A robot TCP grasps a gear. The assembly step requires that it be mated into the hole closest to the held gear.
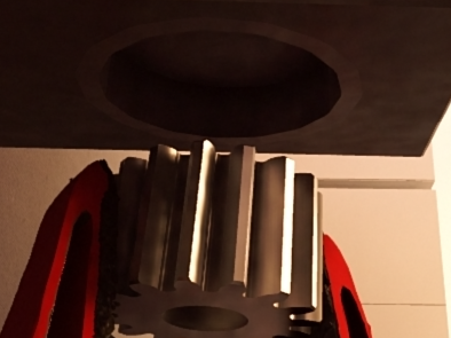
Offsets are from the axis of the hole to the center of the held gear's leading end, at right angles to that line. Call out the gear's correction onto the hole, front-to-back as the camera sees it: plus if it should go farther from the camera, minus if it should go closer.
-14.4 mm
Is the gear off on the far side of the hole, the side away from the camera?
Yes
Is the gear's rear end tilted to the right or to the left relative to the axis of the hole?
Left
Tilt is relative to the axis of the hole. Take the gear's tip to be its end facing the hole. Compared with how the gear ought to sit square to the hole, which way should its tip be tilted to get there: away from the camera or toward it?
Toward it
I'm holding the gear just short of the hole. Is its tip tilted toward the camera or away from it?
Away from the camera.
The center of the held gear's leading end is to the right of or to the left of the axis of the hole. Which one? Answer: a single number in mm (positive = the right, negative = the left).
0.4
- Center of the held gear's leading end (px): [217, 190]
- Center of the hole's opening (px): [221, 91]
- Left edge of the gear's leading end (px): [111, 182]
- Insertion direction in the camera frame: [0.01, -0.87, 0.50]
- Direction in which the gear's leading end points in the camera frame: [0.03, -0.81, 0.59]
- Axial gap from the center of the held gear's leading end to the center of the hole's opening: 15.0 mm
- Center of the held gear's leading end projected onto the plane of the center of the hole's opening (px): [221, 121]
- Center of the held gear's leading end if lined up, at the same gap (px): [216, 164]
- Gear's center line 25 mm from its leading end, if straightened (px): [209, 321]
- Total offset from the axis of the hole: 14.4 mm
